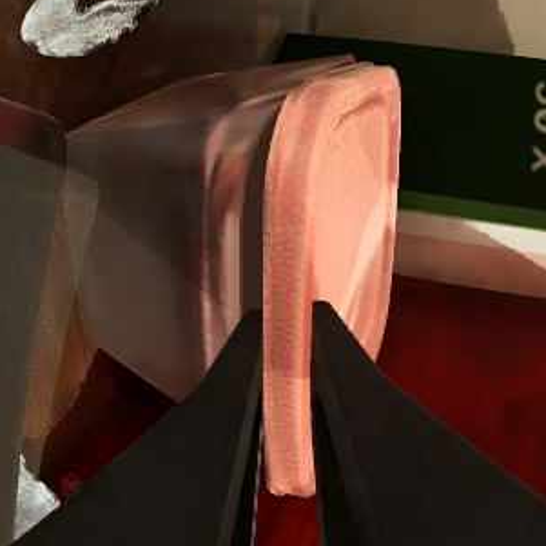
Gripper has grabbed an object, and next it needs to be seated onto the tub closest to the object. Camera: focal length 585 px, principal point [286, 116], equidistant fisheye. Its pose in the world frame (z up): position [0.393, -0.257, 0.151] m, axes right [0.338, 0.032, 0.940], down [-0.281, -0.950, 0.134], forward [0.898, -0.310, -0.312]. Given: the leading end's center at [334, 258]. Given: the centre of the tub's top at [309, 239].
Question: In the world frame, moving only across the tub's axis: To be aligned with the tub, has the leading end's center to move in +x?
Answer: Yes

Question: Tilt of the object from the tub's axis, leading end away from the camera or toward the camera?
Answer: Away

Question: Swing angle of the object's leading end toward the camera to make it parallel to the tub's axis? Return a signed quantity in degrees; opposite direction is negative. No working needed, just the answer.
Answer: 2

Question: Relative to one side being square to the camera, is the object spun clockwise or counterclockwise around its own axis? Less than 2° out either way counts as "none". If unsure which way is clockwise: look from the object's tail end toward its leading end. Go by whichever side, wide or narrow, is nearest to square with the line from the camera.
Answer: Counterclockwise

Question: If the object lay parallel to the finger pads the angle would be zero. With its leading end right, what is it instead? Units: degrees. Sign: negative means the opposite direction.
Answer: -70

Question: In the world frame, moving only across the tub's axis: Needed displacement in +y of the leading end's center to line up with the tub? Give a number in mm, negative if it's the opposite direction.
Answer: 1

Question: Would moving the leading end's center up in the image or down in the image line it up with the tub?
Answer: Up

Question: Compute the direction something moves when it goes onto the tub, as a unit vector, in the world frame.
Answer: [0.00, 0.00, -1.00]

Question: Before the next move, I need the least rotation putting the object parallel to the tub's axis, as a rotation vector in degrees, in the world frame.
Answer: [4, -1, 0]

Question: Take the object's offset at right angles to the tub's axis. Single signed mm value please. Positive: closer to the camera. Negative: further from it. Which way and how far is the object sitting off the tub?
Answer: 5

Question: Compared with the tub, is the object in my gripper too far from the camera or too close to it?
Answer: It's too close to the camera.

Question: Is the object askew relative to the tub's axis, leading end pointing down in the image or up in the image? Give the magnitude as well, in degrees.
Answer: Down, 4°

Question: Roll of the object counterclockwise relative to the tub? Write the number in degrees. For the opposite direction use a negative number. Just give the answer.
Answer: -8

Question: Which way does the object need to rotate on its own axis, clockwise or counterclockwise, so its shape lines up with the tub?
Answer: Counterclockwise

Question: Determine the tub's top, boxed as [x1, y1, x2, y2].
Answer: [238, 43, 361, 474]

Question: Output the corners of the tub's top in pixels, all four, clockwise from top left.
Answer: [238, 135], [361, 43], [342, 285], [242, 474]

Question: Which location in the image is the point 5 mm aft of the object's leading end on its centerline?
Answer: [352, 260]

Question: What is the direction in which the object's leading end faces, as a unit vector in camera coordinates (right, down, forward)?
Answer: [-0.94, -0.06, 0.33]

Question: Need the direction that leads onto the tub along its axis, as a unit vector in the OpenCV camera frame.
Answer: [-0.94, -0.13, 0.31]

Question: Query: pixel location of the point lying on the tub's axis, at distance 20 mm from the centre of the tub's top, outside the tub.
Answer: [376, 252]

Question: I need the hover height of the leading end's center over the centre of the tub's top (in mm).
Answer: 9 mm

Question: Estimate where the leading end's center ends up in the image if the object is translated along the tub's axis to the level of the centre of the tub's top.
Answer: [302, 252]

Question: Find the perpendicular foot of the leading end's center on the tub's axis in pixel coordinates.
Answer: [341, 245]

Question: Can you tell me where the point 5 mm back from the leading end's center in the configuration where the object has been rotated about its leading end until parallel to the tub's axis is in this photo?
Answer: [352, 262]

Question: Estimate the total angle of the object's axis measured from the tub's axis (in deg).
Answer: 4°
